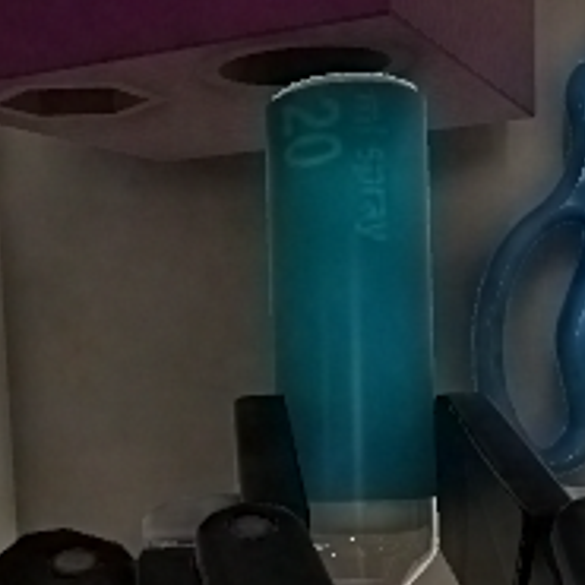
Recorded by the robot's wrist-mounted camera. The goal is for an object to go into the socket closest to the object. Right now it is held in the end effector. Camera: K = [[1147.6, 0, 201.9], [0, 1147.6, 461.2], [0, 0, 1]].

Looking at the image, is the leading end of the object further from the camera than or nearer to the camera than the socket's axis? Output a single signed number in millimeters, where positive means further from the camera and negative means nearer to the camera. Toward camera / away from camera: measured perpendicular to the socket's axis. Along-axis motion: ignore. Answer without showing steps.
1

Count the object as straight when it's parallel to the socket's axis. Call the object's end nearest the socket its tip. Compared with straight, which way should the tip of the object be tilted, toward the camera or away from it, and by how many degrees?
Toward the camera, 7°
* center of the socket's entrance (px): (304, 67)
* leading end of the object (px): (344, 93)
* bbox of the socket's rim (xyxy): [218, 45, 391, 85]
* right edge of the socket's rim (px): (391, 61)
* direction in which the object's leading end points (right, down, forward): [-0.03, -1.00, 0.01]
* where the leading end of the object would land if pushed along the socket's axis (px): (343, 67)
